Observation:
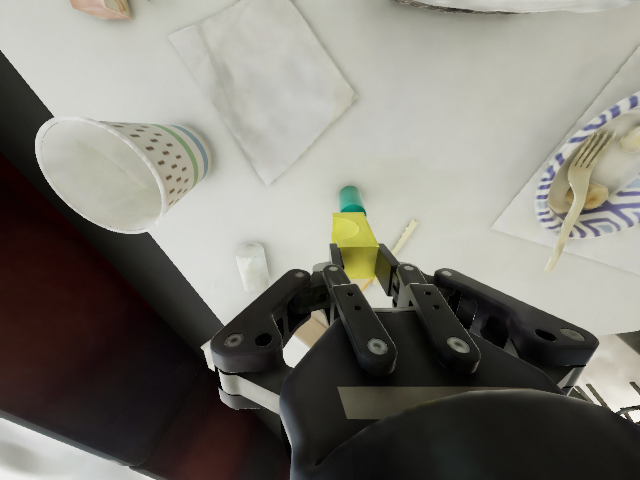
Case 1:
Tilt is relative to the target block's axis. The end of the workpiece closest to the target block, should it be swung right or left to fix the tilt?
It should be swung right.
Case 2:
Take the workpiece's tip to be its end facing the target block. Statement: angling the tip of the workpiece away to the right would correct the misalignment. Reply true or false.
true
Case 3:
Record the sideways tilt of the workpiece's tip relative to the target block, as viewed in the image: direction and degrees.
Left, 4°
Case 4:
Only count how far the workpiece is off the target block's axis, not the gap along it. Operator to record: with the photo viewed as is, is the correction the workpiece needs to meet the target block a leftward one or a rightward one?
Rightward
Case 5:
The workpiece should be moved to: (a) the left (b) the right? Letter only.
b
